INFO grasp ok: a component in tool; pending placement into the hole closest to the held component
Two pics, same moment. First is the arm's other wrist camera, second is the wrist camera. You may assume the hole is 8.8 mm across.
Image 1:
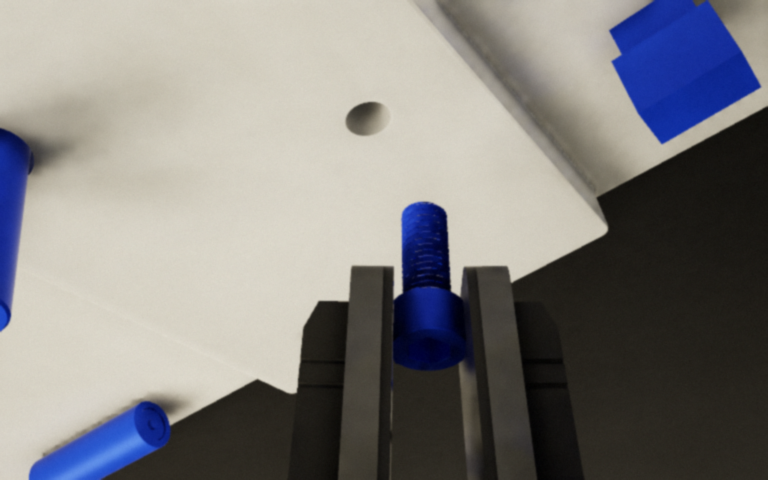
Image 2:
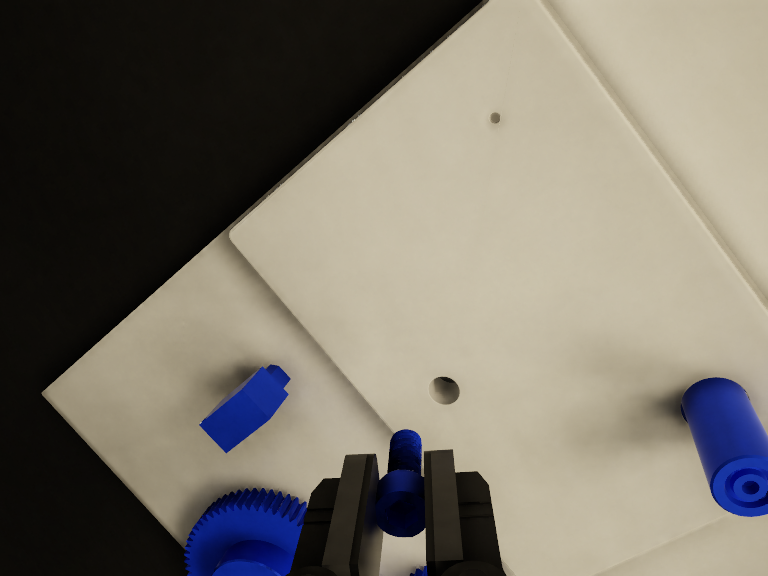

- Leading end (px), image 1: (424, 215)
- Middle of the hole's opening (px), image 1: (368, 119)
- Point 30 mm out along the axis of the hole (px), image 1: (395, 236)
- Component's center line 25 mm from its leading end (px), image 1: (428, 333)
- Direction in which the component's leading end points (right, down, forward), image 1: [0.00, -0.77, 0.63]
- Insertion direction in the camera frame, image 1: [-0.17, -0.78, 0.61]
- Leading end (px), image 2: (406, 442)
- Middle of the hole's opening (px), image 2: (443, 390)
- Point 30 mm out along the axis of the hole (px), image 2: (425, 447)
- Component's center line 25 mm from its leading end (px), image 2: (402, 504)
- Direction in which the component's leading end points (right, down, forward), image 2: [0.06, -0.35, 0.93]
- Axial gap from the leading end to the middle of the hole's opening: 26.9 mm
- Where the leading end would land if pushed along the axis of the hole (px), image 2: (424, 393)
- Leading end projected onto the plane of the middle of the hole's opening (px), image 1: (397, 112)

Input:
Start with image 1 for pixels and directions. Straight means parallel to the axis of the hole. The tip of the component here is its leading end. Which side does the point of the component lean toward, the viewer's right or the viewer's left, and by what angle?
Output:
The viewer's right, 10°

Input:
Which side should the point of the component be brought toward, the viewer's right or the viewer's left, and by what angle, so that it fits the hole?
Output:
The viewer's left, 10°

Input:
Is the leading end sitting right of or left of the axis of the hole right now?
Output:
Right

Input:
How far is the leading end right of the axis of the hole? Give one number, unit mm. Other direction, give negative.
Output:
5.9

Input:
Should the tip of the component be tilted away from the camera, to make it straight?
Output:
No
